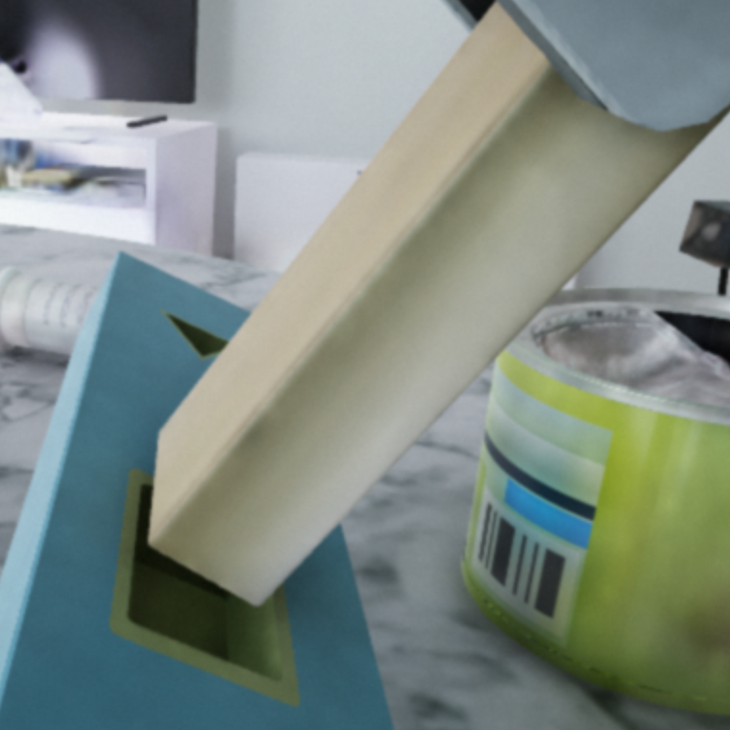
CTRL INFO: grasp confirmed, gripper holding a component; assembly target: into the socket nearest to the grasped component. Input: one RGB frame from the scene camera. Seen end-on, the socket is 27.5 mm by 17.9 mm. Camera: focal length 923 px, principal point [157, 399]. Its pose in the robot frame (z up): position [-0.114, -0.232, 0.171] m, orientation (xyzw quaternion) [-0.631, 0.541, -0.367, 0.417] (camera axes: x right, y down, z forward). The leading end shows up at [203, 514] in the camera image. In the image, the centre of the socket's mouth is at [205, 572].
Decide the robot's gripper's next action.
Tilt the component's rear end 9° left, pivoting on its leading end. Shift the component 3.7 mm right and 8.0 mm towards the camera. Then guide it straight in.
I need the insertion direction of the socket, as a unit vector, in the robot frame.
[0.00, 0.43, -0.91]
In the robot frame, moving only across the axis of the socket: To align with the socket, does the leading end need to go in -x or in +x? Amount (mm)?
-x, 8.5 mm
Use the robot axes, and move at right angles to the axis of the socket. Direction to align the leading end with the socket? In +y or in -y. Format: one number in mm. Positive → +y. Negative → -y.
-2.0
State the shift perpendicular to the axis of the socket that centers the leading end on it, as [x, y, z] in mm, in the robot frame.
[-8.5, -2.0, -0.9]
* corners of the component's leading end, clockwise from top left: [156, 432], [250, 488], [258, 611], [144, 547]
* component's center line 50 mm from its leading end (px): [488, 180]
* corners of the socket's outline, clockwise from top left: [141, 481], [265, 535], [283, 684], [126, 620]
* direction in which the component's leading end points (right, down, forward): [-0.55, 0.72, 0.42]
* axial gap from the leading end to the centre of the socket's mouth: 2.0 mm
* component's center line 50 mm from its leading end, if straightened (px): [426, 140]
